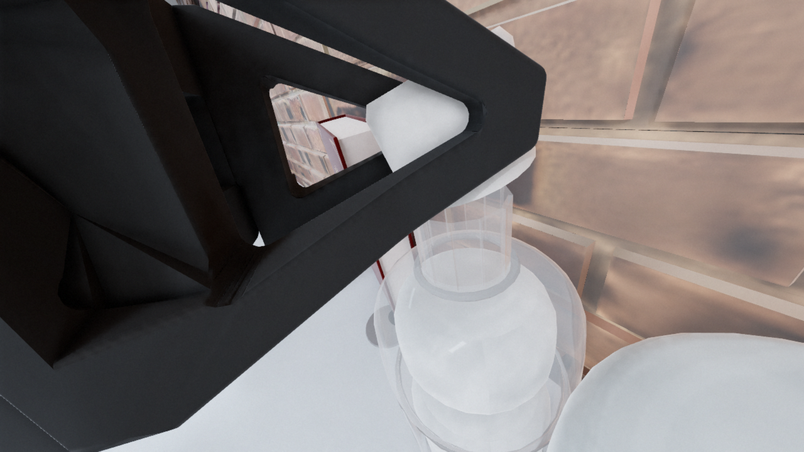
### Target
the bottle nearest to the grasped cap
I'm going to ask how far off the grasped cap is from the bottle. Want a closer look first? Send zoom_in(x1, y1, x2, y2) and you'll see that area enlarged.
zoom_in(350, 60, 590, 300)
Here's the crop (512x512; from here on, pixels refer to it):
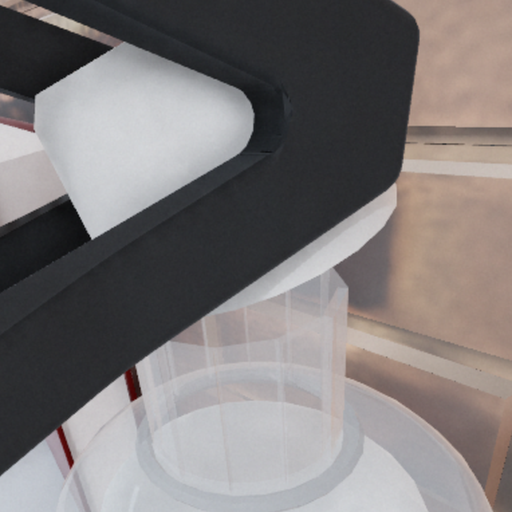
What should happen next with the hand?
Swing the grasped cap's back end 15 deg to the right, pivoting on its bottom. Move the grasped cap 3.0 mm to the left. Then slide it straight on.
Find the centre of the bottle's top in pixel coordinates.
(228, 292)
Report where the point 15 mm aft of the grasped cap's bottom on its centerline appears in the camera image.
(205, 138)
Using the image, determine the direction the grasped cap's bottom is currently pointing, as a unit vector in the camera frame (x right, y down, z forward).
[0.46, 0.77, 0.45]
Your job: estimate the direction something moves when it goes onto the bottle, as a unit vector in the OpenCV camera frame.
[0.21, 0.83, 0.52]
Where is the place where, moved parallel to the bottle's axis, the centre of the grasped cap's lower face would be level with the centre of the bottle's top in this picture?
(249, 292)
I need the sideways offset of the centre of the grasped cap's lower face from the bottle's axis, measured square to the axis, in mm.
3.1
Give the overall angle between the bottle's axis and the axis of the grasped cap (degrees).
15
